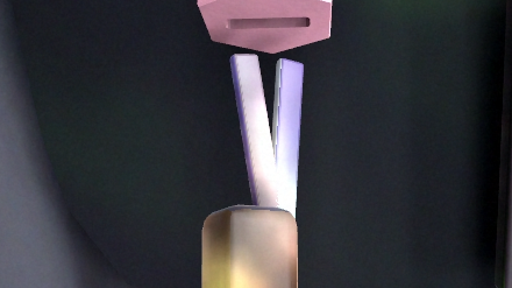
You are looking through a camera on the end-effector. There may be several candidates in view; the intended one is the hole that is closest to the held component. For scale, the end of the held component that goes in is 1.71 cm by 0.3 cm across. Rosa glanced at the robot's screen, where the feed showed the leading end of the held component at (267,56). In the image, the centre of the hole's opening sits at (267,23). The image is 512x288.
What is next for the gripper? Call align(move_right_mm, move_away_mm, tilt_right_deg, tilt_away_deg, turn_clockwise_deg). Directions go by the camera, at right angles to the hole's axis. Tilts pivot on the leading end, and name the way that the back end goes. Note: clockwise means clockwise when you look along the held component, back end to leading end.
align(-0.1, -0.4, 0, -1, -30)

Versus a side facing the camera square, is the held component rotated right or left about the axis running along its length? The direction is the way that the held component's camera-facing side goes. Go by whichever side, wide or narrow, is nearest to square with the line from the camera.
Right

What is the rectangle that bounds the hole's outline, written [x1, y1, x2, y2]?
[223, 16, 310, 29]

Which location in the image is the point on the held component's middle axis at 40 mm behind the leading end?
(267,239)

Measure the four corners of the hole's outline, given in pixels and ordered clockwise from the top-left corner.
(223,19), (309,16), (310,26), (226,29)

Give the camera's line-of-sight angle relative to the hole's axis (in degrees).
63 deg

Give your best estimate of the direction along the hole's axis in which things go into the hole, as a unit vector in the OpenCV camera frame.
[0.01, -0.99, 0.12]

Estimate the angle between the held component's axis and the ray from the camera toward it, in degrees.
67 deg

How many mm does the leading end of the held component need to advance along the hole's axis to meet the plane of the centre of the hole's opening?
7 mm

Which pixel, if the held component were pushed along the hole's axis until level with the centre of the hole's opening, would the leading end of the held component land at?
(268,24)
